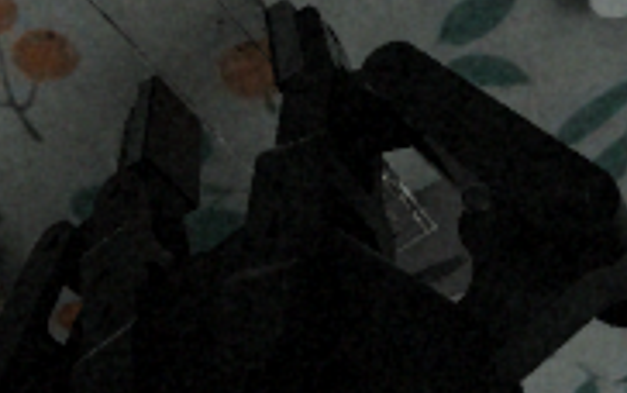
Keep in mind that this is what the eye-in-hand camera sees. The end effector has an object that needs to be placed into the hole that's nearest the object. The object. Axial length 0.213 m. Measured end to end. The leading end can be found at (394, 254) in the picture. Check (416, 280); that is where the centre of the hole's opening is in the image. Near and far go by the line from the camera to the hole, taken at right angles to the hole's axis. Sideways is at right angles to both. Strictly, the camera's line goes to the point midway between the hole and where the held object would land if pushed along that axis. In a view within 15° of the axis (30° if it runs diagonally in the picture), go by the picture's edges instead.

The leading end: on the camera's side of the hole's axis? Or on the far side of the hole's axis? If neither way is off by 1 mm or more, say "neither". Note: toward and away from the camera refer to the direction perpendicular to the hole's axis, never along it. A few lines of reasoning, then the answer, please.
Leading end at (394, 254), hole at (416, 280)
Gap along the axis ≈ 1.3 mm
Pushed straight in, it lands at (396, 256)
Its miss has a component of 31.7 px away from the camera
Scale that way ≈ 2.37 px/mm
Offset = 31.7 / 2.37 = 13.4 mm
So: far side
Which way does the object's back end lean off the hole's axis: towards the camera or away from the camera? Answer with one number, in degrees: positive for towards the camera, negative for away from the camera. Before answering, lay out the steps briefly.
If it were straight, the object would be seen about 40° from end-on
It's seen about 40° from end-on
Its back end leans 40 - 40 = 0°
So: 0
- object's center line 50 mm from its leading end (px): (326, 175)
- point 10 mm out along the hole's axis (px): (404, 265)
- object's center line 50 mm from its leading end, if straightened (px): (327, 172)
